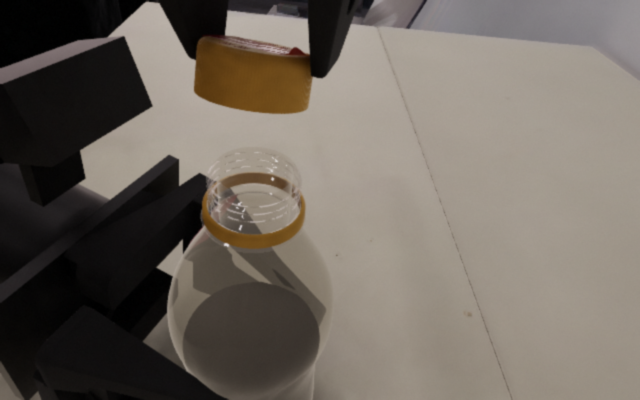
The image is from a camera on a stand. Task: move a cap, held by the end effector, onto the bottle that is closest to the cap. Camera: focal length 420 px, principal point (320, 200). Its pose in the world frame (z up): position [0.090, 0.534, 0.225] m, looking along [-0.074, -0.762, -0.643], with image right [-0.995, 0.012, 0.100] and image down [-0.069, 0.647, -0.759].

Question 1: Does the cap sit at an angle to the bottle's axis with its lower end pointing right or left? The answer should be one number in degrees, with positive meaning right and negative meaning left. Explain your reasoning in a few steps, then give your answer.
Lower end at (252, 97)
10 mm back along its center line: (256, 58)
If it were straight, that would be at (252, 60)
The difference has a component of 4.3 px right
At about 4.04 px/mm, that's 4.3 / 4.04 = 1.1 mm
Its rear end leans asin(1.1 / 10) = 6° that way, so its lower end points left
Answer: -6

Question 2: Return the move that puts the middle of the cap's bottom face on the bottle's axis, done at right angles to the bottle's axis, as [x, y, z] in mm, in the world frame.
[-1.3, 5.4, 0.0]

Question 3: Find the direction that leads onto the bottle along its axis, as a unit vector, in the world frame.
[0.00, 0.00, -1.00]

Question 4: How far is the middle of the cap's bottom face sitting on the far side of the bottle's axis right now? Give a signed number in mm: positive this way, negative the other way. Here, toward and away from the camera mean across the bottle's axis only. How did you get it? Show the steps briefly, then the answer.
Lower end at (252, 97), bottle at (255, 170)
Gap along the axis ≈ 19.8 mm
Pushed straight on, it lands at (252, 159)
Its miss has a component of 11.2 px farther from the camera
Scale that way ≈ 2.04 px/mm
Offset = 11.2 / 2.04 = 5.5 mm
Answer: 5.5

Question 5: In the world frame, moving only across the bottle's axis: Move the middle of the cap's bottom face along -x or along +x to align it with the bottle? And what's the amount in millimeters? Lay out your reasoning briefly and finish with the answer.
Move right ≈ 0.7 mm, along [-0.99, -0.11, 0.00]
Move farther from the camera ≈ -5.5 mm, along [0.11, -0.99, 0.00]
x: 0.7 × -0.99 + -5.5 × 0.11 = -1.3 mm
Answer: 1.3 mm -x

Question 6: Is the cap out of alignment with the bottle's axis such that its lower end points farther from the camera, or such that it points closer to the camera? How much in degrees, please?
14 deg closer

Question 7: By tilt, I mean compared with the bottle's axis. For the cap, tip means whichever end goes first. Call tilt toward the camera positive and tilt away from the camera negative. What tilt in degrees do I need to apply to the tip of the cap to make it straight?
-14°

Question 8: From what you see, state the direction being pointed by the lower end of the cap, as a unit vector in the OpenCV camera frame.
[-0.17, 0.89, 0.42]
